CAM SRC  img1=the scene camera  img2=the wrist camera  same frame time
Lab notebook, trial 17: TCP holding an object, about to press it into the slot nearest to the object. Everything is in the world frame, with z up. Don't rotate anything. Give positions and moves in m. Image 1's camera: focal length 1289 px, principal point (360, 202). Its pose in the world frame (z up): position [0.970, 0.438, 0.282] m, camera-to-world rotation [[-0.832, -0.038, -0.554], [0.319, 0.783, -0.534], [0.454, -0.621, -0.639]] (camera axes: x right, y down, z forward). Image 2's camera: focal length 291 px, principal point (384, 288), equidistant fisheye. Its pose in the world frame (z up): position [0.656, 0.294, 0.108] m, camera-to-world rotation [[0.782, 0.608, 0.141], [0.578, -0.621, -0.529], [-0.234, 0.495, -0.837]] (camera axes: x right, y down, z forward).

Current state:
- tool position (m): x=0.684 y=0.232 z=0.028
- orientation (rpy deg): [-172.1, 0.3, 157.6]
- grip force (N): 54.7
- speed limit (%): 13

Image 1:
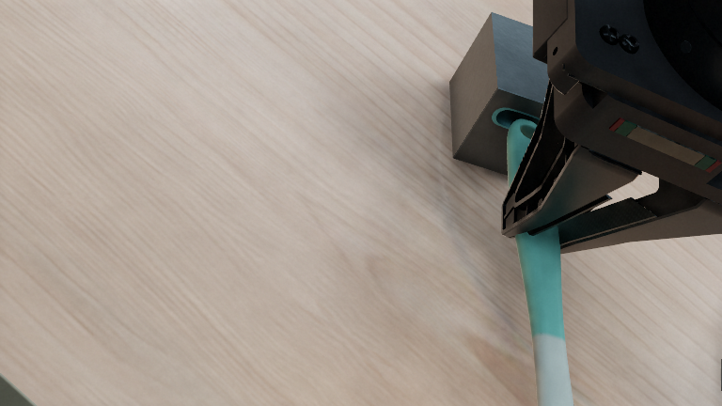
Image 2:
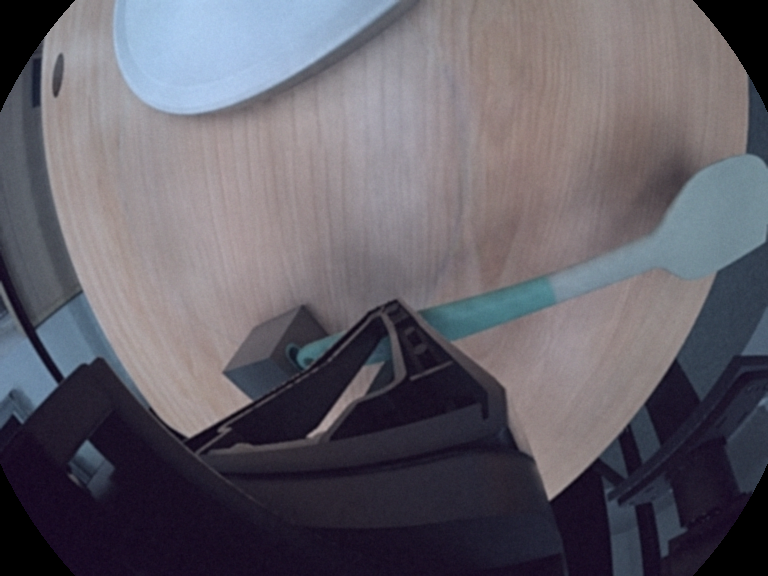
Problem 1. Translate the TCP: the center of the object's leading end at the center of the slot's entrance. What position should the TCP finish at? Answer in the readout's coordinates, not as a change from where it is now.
x=0.684 y=0.230 z=0.026

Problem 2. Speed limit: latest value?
13%

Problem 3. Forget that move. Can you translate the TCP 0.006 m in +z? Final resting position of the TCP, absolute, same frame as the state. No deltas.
x=0.684 y=0.232 z=0.034
